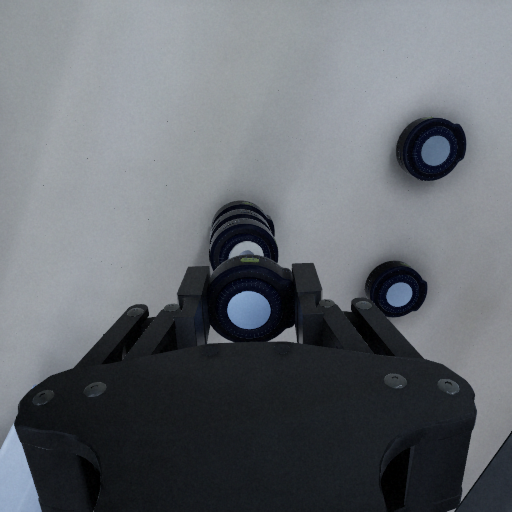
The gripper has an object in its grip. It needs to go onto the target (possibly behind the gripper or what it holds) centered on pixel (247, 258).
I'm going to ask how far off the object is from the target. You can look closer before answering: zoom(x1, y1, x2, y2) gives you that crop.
zoom(210, 220, 340, 350)
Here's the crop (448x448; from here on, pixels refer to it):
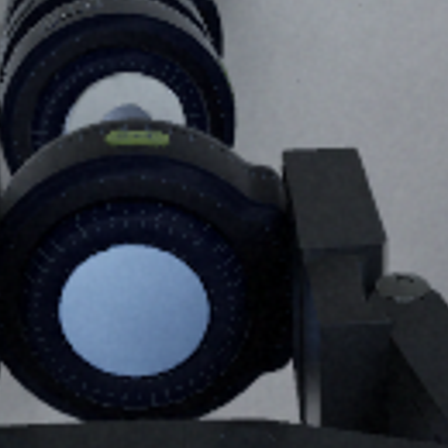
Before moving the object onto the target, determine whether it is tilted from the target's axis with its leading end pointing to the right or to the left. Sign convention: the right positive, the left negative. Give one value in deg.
6
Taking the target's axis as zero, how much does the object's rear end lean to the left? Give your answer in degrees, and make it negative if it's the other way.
6
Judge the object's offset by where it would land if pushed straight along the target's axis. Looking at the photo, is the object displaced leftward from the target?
Yes
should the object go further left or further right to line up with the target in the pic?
further right
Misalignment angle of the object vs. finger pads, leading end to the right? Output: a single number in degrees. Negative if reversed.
0
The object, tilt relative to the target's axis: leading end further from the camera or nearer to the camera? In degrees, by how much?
nearer, 2 deg
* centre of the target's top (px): (127, 131)
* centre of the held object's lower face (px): (146, 251)
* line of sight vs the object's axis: 27 deg
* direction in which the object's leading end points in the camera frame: [0.01, -0.39, 0.92]
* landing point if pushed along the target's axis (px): (121, 130)
